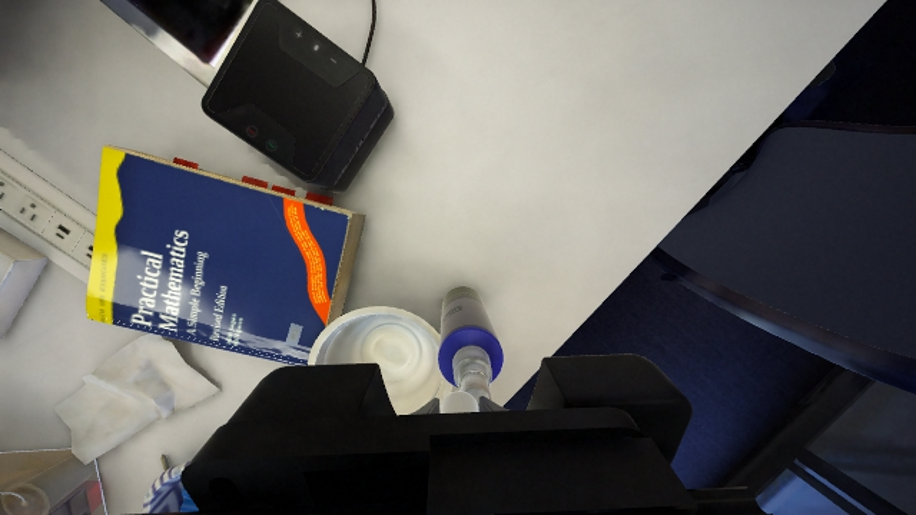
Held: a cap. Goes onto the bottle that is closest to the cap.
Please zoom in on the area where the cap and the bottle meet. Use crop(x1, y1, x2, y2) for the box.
crop(390, 360, 540, 510)
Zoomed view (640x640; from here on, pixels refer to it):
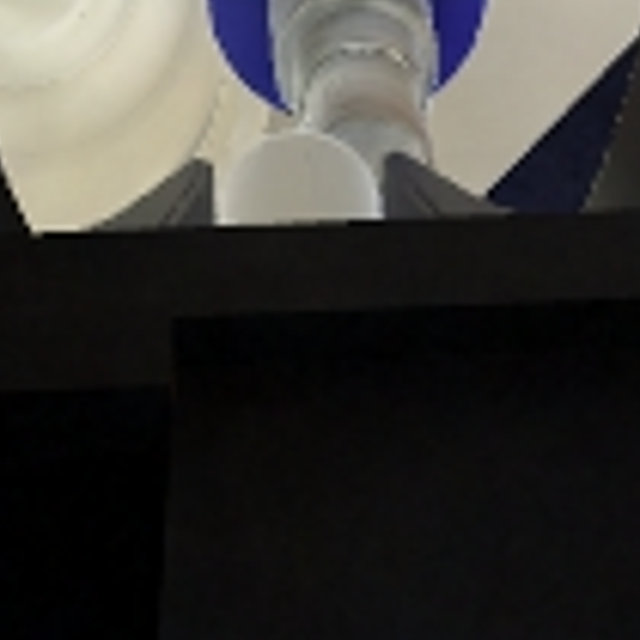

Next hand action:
Tilt the cap's tail end 15° away from the camera, pivoting on its leading end. Shift the cap 11 mm right and 2 mm toward the camera. Then push it straight on.

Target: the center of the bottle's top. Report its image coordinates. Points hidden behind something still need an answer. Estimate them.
(374, 181)

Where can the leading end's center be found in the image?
(299, 215)

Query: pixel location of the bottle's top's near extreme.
(368, 122)

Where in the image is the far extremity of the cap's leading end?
(308, 303)

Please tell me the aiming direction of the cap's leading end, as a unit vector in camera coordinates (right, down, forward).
[-0.01, 0.12, 0.99]

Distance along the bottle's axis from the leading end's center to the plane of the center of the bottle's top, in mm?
3 mm

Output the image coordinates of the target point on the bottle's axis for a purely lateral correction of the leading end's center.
(376, 194)

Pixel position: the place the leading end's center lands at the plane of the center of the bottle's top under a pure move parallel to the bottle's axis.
(298, 202)
